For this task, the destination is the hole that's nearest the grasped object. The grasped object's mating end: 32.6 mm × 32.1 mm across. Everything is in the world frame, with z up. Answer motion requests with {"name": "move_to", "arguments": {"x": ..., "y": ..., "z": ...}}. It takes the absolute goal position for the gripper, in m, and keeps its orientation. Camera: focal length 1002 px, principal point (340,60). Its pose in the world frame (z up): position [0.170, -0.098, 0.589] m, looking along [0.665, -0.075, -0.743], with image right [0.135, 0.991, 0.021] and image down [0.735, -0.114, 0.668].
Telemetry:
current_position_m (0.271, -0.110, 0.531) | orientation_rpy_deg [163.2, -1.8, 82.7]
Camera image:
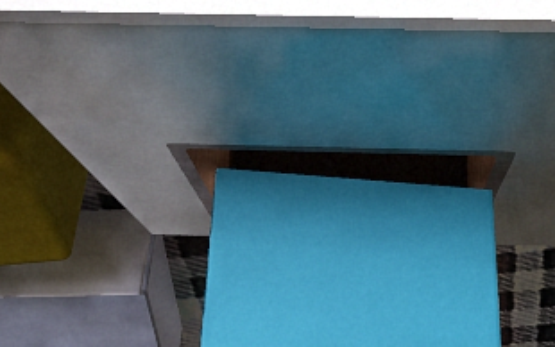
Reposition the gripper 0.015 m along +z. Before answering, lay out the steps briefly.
Now at (0.271, -0.110, 0.531)
Move by (0.000, 0.000, 0.015)
x: 0.271 + 0.000 = 0.271
y: -0.110 + 0.000 = -0.110
z: 0.531 + 0.015 = 0.546
So: {"name": "move_to", "arguments": {"x": 0.271, "y": -0.110, "z": 0.546}}
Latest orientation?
[163.2, -1.8, 82.7]
